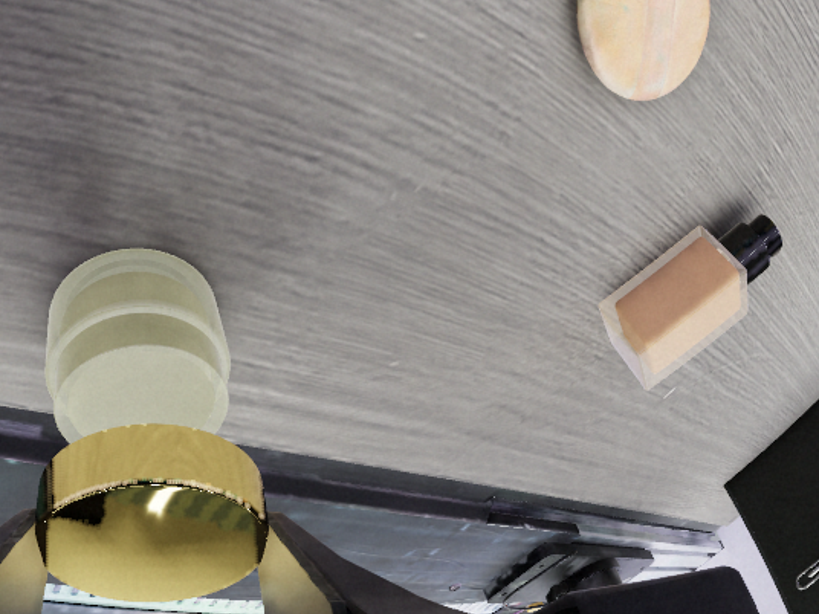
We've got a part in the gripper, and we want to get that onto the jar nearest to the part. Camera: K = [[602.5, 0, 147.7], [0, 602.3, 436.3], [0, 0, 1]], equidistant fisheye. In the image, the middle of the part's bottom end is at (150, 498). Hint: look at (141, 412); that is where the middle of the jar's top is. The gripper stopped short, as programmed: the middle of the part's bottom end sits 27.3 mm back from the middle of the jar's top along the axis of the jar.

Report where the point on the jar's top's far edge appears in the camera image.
(147, 466)

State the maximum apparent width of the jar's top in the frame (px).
175 px

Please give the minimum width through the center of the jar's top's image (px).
120 px

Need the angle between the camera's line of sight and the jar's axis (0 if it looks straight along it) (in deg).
47°

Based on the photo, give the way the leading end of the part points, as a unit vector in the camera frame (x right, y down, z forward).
[-0.01, -0.75, 0.66]

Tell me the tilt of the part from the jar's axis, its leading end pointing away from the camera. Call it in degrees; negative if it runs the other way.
0

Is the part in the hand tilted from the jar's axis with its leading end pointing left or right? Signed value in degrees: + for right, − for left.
4

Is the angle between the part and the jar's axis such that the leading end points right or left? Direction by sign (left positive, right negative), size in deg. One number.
-4

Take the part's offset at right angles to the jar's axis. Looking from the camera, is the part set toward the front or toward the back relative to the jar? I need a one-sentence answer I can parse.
It is set toward the back.

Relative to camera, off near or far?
Far
